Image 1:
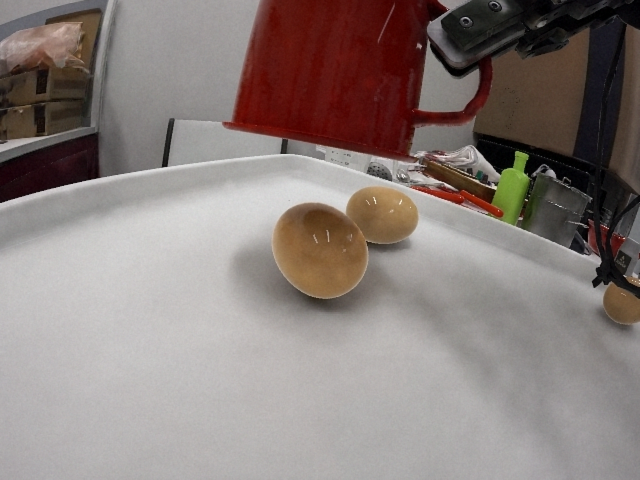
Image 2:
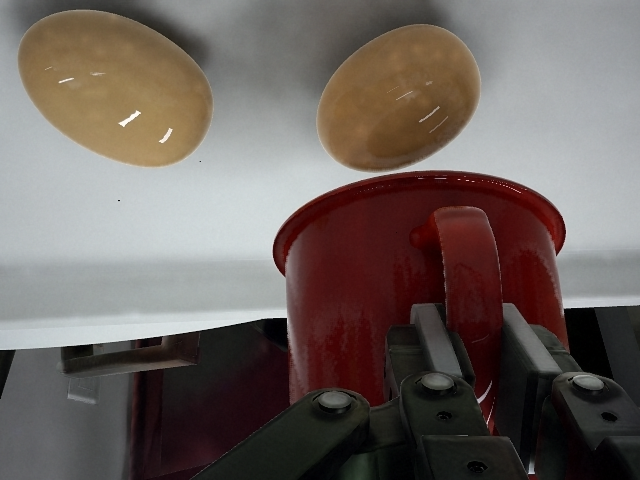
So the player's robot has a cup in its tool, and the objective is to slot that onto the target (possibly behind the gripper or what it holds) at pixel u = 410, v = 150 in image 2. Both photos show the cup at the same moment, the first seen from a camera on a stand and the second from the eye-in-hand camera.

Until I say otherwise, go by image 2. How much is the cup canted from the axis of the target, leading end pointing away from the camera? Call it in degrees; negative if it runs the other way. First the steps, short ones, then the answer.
If it were straight, the cup would be seen about 62° from end-on
It's seen about 63° from end-on
Its rear end leans 63 - 62 = 1° further from the camera, so its leading end points nearer to the camera
Answer: -1

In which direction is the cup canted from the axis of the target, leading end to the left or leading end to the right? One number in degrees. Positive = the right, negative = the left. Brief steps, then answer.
Leading end at (414, 243)
10 mm back along its center line: (417, 271)
If it were straight, that would be at (418, 271)
The difference has a component of 1.7 px to the left
At about 3.18 px/mm, that's 1.7 / 3.18 = 0.5 mm
Its rear end leans asin(0.5 / 10) = 3° that way, so its leading end points to the right
Answer: 3

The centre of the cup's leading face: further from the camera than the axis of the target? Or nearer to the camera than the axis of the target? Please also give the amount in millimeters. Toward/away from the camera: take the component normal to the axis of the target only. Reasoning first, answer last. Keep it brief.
Image 2: leading end at (414, 243), target at (410, 150)
Image 1: leading end at (321, 143), target at (326, 208)
Let g be the gap along the axis, d the offset away from image 2's camera, and s the offset to the right in image 2
s ≈ -3.4 mm
In image 2 it looks 29.8 mm out along the axis: 0.82 g + 0.57 d = 29.8
In image 1 it looks -8.6 mm across the axis (right is positive): -0.98 d - 0.17 s = -8.6
Solving: g = 29.8 mm, d = 9.4 mm
Answer: 9.4 mm further

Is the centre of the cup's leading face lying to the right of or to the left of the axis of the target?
Left
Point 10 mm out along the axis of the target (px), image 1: (330, 188)
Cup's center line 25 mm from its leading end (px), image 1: (330, 92)
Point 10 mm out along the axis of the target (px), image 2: (414, 175)
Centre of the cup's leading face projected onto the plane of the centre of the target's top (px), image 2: (402, 167)
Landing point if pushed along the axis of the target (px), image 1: (310, 202)
